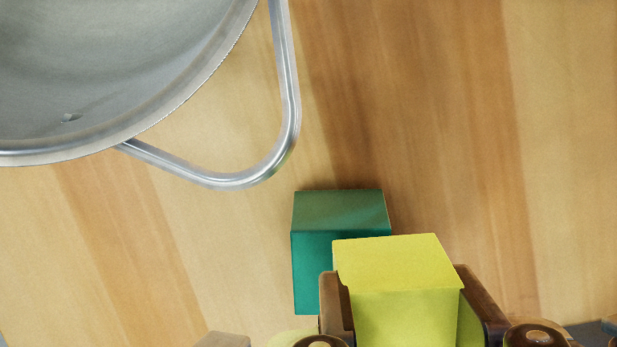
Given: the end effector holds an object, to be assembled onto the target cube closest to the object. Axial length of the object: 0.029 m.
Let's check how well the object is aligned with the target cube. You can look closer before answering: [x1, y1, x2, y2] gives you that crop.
[230, 17, 560, 347]
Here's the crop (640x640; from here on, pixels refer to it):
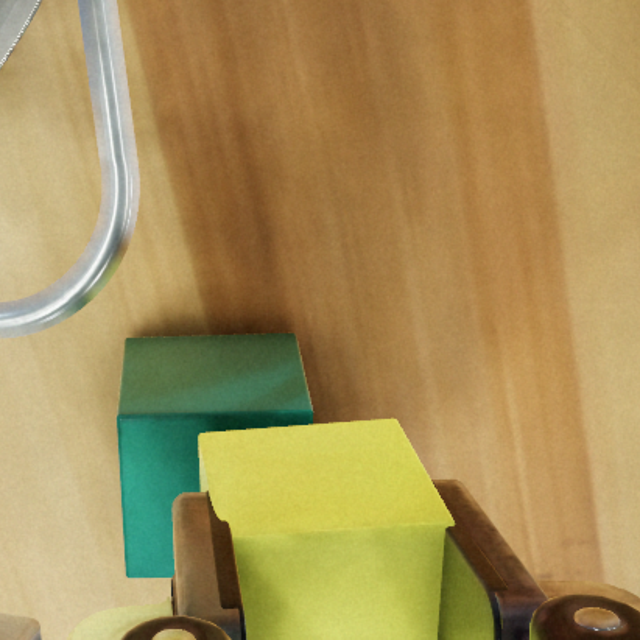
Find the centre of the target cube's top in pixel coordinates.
[216, 498]
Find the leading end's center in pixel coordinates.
[298, 511]
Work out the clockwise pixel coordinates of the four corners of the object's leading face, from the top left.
[197, 431], [397, 416], [393, 585], [205, 601]
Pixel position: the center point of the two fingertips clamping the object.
[314, 540]
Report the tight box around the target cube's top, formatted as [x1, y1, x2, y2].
[114, 410, 315, 581]
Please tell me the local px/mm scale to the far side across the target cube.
5.7
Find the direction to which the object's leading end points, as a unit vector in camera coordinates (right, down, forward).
[-0.06, -0.35, 0.93]
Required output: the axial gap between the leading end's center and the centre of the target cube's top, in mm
5.0 mm
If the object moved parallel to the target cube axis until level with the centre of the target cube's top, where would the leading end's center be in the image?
[295, 493]
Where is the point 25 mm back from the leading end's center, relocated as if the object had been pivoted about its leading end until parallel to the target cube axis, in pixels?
[316, 616]
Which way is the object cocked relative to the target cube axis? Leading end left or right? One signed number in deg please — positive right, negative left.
-5
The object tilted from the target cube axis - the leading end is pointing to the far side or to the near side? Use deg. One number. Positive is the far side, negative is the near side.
1
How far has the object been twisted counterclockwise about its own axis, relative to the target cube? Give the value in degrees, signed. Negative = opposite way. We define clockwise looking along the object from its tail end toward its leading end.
1
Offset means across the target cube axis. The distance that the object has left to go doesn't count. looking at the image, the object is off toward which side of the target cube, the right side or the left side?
the right side
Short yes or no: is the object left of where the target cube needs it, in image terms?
No
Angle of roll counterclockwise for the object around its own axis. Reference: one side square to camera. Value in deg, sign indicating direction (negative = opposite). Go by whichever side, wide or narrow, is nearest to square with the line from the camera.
-16
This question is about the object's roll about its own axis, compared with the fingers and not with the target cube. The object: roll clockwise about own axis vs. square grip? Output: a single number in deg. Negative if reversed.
-1
